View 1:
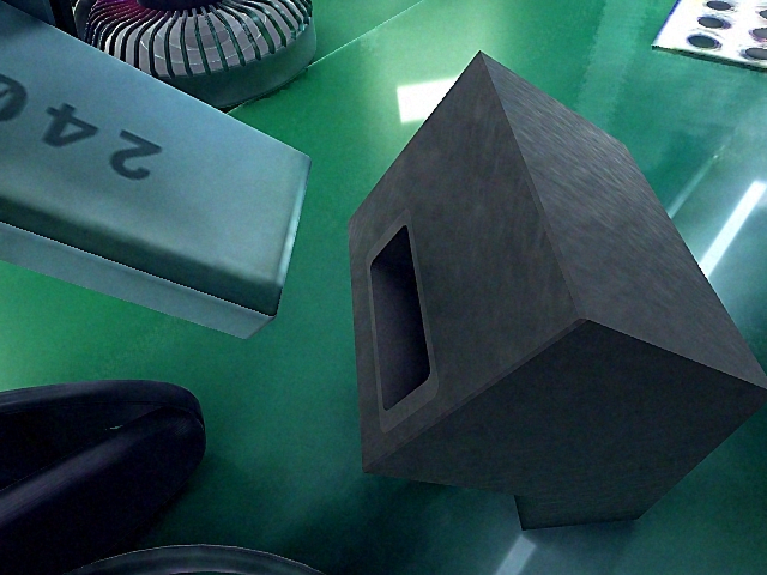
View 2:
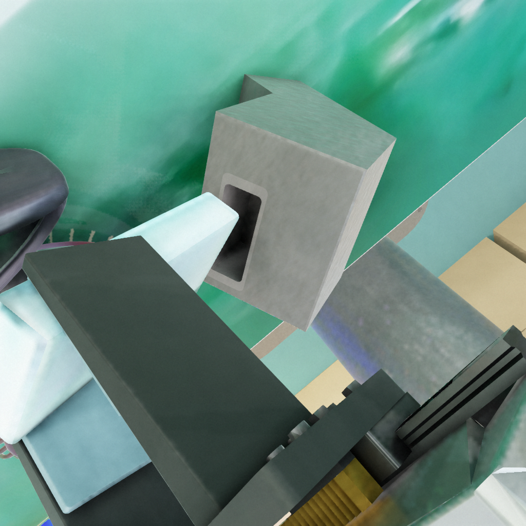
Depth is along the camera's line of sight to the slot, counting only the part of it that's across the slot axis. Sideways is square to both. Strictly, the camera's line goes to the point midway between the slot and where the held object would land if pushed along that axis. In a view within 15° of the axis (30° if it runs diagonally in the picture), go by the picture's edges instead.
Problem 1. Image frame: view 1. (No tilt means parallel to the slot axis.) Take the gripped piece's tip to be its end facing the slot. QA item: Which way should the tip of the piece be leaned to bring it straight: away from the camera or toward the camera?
The tip should be leaned 2° away from the camera.

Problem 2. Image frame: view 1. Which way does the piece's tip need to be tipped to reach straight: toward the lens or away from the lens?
Away from the lens, by 2°.

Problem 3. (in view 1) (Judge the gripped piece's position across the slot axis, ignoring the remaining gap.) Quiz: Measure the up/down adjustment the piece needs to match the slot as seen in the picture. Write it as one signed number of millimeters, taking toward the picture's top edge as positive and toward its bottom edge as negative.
-6 mm

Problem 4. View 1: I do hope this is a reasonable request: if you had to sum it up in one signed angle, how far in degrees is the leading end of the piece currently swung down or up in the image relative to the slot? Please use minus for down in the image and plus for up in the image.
-3°

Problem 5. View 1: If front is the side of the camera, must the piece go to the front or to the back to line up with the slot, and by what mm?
To the front, 6 mm.
